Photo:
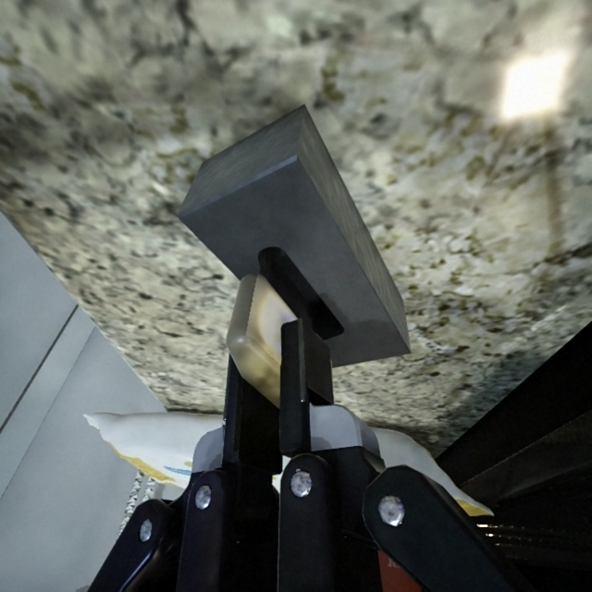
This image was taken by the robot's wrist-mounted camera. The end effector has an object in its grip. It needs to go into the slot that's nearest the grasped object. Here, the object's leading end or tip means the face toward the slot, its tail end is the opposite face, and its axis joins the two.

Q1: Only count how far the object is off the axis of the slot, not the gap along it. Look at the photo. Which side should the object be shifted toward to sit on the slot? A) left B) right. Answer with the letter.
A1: B
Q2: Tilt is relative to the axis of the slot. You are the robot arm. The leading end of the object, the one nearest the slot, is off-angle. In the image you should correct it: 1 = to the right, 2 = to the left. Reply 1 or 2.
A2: 1
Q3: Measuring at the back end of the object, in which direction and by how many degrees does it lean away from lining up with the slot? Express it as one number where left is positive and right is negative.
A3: -2°
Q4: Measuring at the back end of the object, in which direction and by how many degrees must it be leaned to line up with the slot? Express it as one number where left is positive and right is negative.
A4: +2°
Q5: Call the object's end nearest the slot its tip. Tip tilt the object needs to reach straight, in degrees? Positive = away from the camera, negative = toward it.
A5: -7°
